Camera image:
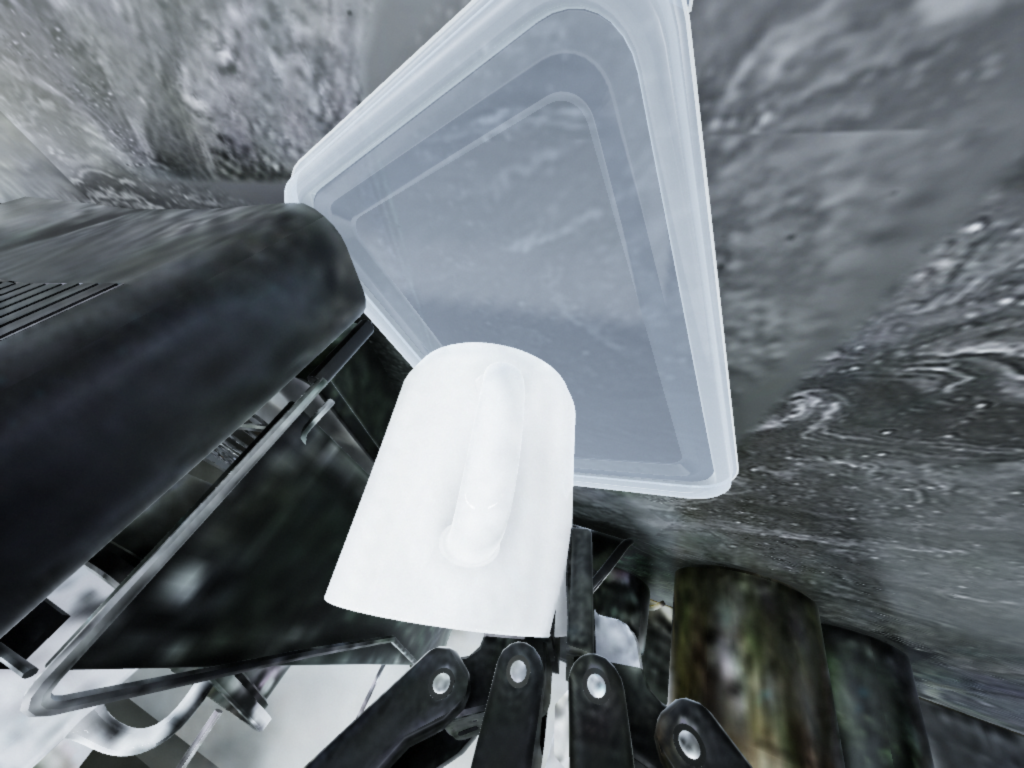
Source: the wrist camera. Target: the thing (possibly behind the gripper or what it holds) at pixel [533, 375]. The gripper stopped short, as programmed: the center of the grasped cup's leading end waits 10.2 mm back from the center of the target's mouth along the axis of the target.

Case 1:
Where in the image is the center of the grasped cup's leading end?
(492, 386)
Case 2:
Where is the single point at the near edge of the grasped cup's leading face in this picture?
(510, 344)
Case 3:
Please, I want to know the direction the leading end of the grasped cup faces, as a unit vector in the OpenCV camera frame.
[0.12, -0.85, 0.51]
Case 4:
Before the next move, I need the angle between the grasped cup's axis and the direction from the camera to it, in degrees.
60°
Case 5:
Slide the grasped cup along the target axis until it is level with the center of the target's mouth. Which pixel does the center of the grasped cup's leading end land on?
(500, 371)
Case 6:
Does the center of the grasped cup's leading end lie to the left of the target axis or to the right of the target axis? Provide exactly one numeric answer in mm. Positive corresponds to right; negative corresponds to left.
-14.8
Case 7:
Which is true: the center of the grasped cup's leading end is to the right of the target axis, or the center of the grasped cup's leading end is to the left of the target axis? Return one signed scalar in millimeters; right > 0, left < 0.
-14.8
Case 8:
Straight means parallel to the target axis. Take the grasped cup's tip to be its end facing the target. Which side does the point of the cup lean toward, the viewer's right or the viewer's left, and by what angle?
The viewer's left, 14°
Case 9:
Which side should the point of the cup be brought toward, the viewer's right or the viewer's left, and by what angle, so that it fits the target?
The viewer's right, 14°
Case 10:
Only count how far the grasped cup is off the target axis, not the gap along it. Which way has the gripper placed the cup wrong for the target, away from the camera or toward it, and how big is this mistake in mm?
Away from the camera, 7.7 mm.
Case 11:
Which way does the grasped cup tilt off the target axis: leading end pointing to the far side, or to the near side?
Near side
